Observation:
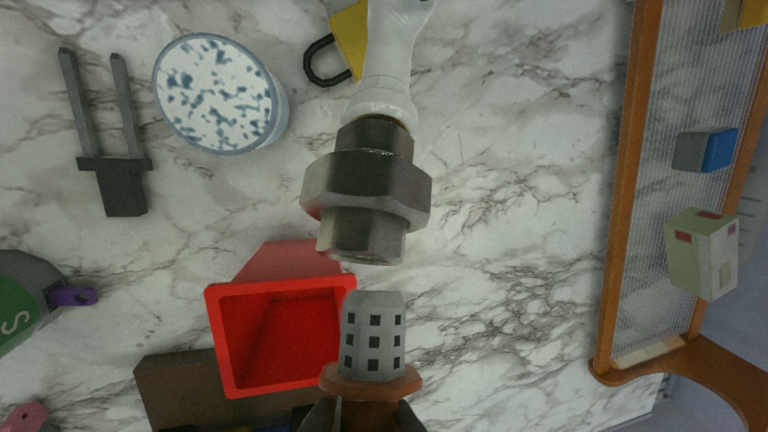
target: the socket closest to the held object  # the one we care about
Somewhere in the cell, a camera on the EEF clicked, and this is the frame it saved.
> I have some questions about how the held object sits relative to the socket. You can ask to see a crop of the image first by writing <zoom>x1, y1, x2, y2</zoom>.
<zoom>240, 132, 540, 432</zoom>
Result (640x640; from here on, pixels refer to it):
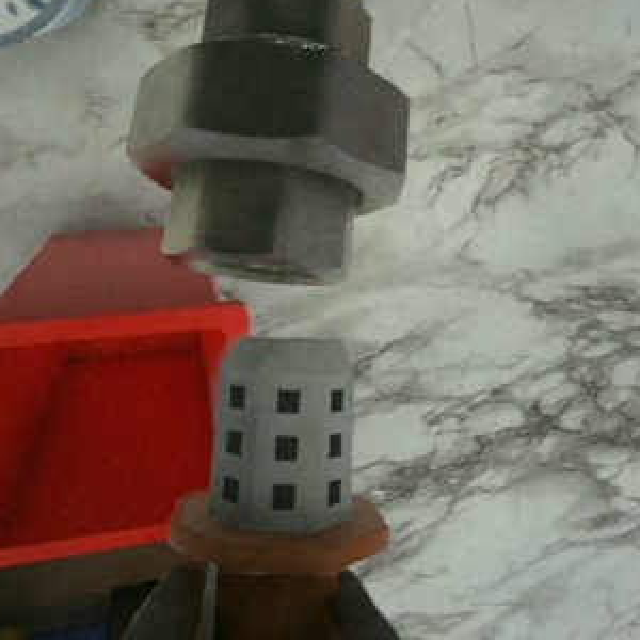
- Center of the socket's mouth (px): [256, 273]
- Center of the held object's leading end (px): [287, 337]
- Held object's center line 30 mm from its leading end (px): [274, 597]
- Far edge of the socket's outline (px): [258, 280]
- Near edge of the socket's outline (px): [255, 265]
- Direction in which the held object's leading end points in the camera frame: [0.04, -0.96, 0.27]
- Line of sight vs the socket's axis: 83.8°
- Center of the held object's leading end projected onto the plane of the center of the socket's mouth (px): [294, 274]
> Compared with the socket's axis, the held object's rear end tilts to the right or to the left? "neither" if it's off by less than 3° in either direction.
Right
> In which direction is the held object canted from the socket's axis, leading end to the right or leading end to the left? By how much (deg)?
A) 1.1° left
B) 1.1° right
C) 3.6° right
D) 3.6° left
D
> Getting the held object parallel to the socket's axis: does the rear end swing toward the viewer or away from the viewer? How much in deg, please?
Toward, 0.7°
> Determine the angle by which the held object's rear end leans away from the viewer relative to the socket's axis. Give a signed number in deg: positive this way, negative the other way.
0.7
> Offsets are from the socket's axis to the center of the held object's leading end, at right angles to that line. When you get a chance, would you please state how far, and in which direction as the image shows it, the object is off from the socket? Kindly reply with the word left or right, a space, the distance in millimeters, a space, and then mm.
right 5.3 mm
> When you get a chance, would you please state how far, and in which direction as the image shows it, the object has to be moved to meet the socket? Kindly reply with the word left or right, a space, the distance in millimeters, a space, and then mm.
left 5.3 mm
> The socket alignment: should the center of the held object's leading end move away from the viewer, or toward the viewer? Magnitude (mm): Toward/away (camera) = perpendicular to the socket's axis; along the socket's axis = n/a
Can't tell exactly from this view: probably between 6.0 mm toward and 6.0 mm away. A closer look or another angle would help.
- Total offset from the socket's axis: 6.7 mm
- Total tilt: 3.7°
